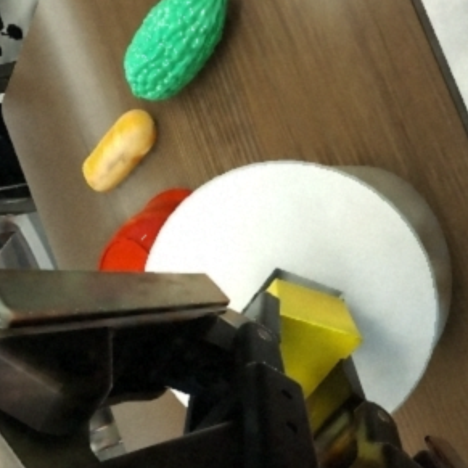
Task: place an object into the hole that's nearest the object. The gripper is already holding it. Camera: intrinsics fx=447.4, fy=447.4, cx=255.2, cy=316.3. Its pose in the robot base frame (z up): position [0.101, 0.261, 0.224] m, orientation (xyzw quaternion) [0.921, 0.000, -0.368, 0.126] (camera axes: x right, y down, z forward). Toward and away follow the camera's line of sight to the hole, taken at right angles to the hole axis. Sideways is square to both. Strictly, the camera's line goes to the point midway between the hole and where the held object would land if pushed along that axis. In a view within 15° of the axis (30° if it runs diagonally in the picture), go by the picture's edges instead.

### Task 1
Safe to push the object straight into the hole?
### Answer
No. Tilt the object's back end 12° left and 2° toward the camera, pivoting on its leading end. Move the object 1.1 mm left and 1.3 mm toward the camera. Then push it straight in.
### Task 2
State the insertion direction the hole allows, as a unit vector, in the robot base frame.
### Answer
[-0.53, 0.00, -0.85]
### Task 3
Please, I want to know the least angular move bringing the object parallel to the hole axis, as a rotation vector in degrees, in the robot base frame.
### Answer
[-7, -9, 4]
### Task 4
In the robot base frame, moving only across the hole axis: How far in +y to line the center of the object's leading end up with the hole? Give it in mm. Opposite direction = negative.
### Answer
1.7
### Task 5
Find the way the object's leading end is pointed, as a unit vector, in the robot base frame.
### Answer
[-0.65, 0.14, -0.75]
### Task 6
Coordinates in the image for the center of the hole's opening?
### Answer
[280, 317]
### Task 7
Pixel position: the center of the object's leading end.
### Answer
[279, 325]
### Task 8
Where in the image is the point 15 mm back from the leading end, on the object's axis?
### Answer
[280, 341]
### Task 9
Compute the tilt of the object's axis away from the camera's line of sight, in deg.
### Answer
23
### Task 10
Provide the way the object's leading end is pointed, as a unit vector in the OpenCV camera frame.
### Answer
[0.03, -0.37, 0.93]
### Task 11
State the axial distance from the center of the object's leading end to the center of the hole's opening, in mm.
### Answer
6.2
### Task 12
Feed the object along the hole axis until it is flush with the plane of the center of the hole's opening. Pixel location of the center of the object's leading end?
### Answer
[281, 321]
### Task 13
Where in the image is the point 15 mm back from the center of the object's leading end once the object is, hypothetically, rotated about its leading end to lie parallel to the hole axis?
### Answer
[273, 336]
